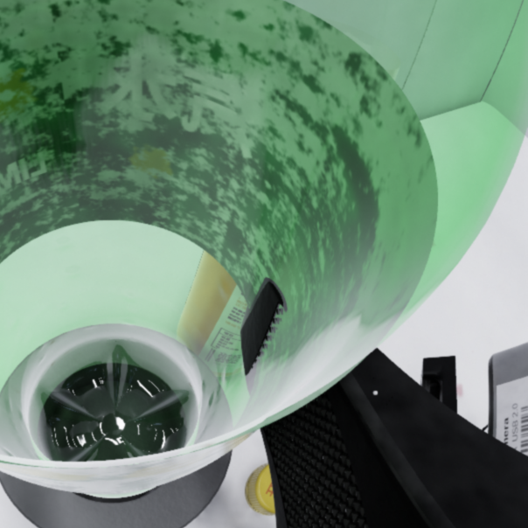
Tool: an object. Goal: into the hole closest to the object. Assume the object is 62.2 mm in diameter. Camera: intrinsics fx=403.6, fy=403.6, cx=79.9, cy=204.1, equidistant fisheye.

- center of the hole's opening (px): (112, 430)
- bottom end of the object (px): (114, 427)
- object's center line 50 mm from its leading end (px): (111, 399)
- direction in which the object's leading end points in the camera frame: [0.09, 0.67, 0.74]
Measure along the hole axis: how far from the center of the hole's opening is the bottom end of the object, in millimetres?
Unclear when looking along the axis: roughly 0 to 10 mm. A look from the side would settle it.
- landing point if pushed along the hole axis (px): (114, 429)
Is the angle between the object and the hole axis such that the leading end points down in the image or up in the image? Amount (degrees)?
up, 1.2°
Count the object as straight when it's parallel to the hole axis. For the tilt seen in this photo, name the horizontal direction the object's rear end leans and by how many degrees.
Left, 3.2°
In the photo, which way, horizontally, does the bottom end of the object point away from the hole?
Right
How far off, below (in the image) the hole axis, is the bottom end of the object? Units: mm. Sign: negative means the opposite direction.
0
